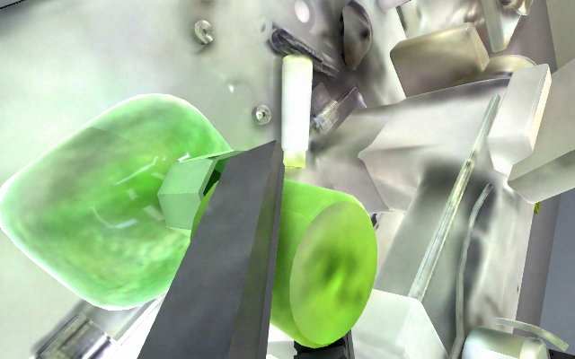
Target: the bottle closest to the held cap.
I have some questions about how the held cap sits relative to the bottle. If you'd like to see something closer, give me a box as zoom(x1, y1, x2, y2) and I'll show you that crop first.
zoom(120, 69, 410, 359)
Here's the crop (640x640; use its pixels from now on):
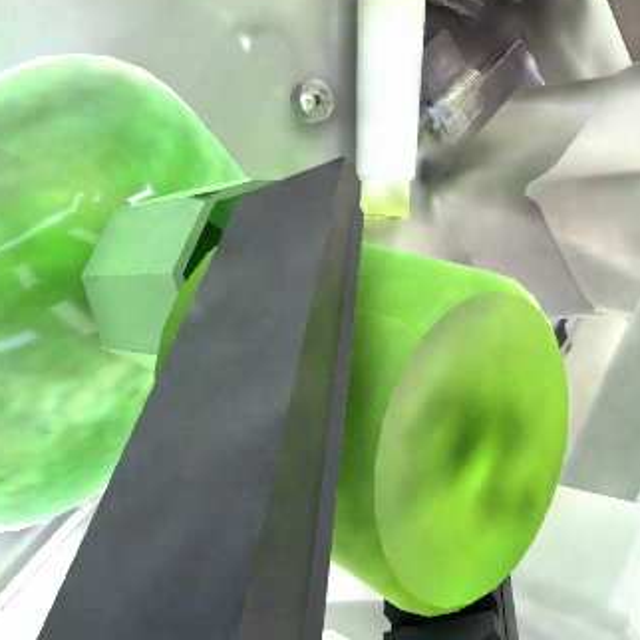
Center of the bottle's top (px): (273,281)
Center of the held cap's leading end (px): (280,358)
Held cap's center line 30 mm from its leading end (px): (464,413)
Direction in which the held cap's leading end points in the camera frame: [-0.70, -0.07, 0.71]
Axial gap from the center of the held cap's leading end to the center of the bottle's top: 7.4 mm
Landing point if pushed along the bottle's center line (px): (247,354)
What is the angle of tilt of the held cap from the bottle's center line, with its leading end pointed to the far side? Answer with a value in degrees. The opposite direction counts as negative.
-2
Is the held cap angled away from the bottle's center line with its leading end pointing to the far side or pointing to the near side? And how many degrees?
Near side, 2°
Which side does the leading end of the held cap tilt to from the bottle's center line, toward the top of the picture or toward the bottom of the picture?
Up
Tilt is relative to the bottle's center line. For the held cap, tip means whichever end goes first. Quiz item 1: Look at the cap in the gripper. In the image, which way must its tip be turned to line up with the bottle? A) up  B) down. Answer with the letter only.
B
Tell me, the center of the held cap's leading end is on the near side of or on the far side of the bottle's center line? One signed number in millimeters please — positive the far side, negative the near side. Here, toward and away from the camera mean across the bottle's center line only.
-3.4
